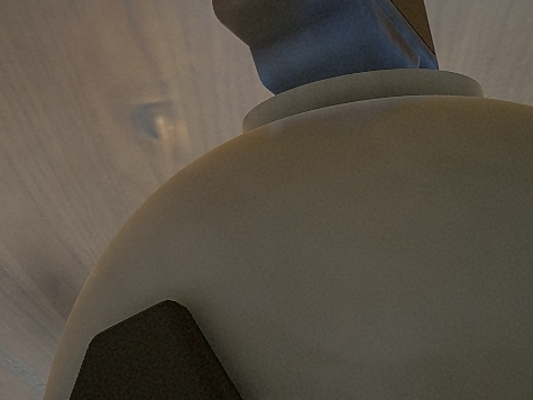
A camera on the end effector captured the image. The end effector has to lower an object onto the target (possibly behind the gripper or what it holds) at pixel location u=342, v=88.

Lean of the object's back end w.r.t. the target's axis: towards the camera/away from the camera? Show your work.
If it were straight, the object would be seen about 58° from end-on
It's seen about 73° from end-on
Its back end leans 73 - 58 = 15° away from the camera, so its leading end points towards the camera
Answer: Away
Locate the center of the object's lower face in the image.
(360, 114)
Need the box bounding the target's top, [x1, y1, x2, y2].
[265, 40, 418, 127]
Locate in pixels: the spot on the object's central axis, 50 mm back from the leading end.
(393, 338)
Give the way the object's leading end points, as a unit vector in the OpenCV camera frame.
[-0.10, -0.95, 0.29]
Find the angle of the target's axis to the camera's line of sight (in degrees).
56°
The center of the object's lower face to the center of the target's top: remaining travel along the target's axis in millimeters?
8.3 mm
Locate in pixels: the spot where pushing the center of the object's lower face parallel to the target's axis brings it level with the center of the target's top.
(355, 84)
